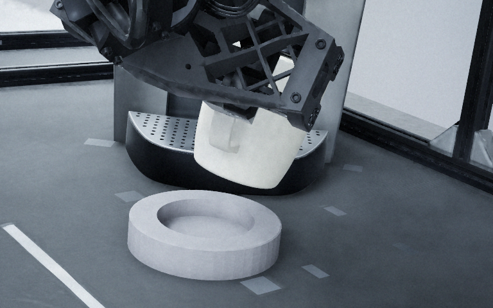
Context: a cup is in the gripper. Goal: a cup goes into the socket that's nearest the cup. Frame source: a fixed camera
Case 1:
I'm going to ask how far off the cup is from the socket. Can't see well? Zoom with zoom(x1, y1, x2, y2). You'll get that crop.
zoom(60, 38, 330, 308)
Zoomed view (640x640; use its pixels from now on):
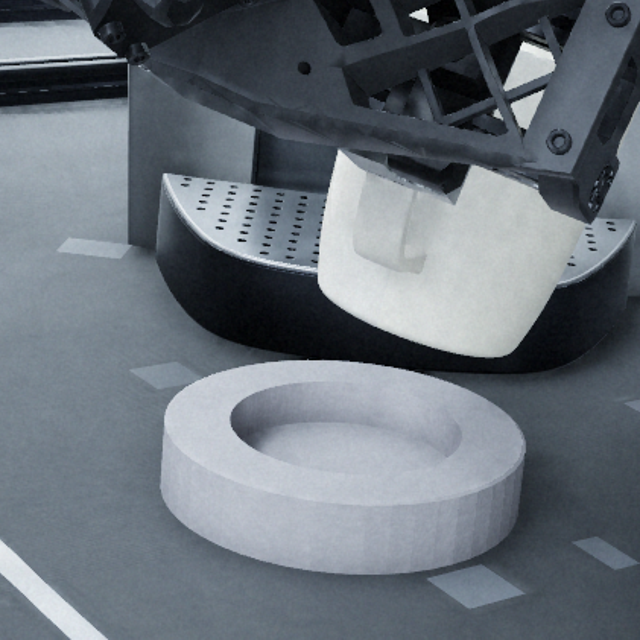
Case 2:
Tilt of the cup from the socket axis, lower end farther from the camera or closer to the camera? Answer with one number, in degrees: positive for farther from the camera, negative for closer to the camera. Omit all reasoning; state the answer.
-7
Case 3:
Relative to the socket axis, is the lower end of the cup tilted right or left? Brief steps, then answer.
Lower end at (414, 319)
30 mm back along its center line: (448, 223)
If it were straight, that would be at (424, 221)
The difference has a component of 24.6 px right
At about 3.49 px/mm, that's 24.6 / 3.49 = 7.0 mm
Its tail end leans asin(7.0 / 30) = 13° that way, so its lower end points left
Final answer: left
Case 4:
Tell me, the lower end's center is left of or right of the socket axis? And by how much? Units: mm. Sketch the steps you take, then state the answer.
Lower end at (414, 319), socket at (346, 425)
Gap along the axis ≈ 39.4 mm
Pushed straight in, it lands at (401, 444)
Its miss has a component of 56.9 px right
Scale that way ≈ 3.35 px/mm
Offset = 56.9 / 3.35 = 17.0 mm
Final answer: right, 17.0 mm
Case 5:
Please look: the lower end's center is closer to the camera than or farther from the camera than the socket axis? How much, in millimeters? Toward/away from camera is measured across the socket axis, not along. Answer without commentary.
closer, 10.1 mm
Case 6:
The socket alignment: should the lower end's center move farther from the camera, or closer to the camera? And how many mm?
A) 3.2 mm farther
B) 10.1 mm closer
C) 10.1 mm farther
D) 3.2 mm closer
C
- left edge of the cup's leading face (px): (317, 286)
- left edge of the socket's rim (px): (230, 414)
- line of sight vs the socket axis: 67°
